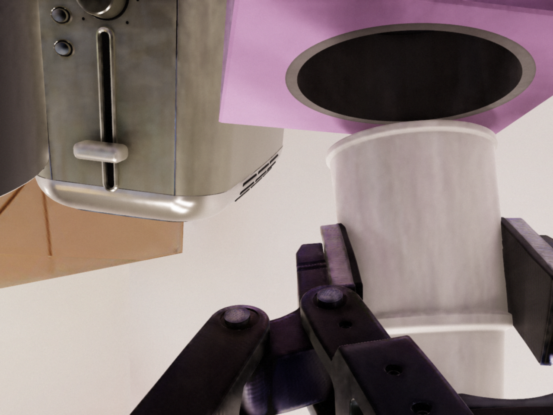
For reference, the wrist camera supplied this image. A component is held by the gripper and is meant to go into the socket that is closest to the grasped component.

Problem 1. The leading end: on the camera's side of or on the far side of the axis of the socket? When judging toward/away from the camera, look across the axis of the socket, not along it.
far side

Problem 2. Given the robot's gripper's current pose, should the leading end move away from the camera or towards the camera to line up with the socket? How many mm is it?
towards, 25.1 mm

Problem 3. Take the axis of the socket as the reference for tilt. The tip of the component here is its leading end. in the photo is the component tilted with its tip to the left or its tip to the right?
left

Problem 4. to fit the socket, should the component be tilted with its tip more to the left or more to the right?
right
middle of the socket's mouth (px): (405, 83)
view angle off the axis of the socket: 66°
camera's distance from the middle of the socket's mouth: 15.2 cm

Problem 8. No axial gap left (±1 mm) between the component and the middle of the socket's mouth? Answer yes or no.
no
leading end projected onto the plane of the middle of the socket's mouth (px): (409, 120)
